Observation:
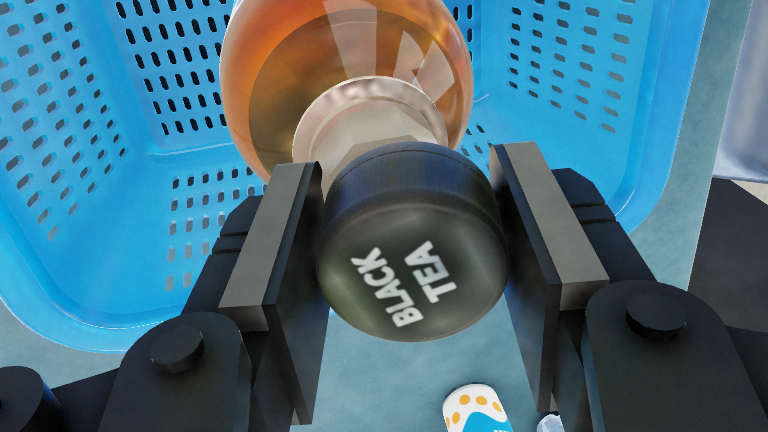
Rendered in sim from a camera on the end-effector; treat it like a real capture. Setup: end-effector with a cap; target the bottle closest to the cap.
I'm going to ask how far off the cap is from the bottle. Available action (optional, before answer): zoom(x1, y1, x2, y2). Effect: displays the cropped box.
zoom(250, 100, 580, 430)
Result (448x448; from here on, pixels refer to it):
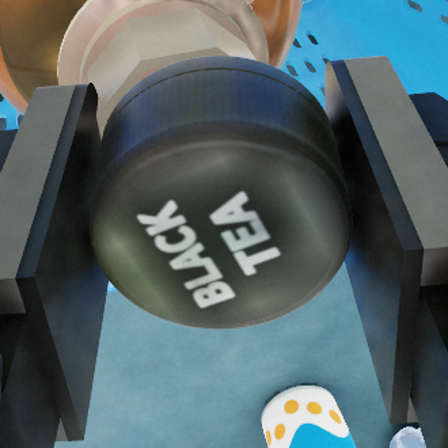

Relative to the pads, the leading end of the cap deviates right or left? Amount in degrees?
0°

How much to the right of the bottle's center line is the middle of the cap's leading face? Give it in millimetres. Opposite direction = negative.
2.3

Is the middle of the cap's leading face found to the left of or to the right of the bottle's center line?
right

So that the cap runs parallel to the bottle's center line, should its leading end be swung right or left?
left

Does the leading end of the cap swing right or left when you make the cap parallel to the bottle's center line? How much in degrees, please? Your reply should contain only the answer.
left, 11°

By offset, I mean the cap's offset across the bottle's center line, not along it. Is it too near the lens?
No

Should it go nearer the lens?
Yes

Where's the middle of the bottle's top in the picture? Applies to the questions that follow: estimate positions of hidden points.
(187, 133)

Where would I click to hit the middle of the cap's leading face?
(217, 160)

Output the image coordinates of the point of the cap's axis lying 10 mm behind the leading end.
(219, 208)

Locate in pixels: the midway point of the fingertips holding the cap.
(216, 163)

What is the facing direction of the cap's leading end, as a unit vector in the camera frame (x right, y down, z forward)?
[0.02, -0.56, 0.83]

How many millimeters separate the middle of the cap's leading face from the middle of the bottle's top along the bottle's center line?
3.8 mm

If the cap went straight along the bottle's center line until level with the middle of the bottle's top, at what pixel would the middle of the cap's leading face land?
(210, 144)
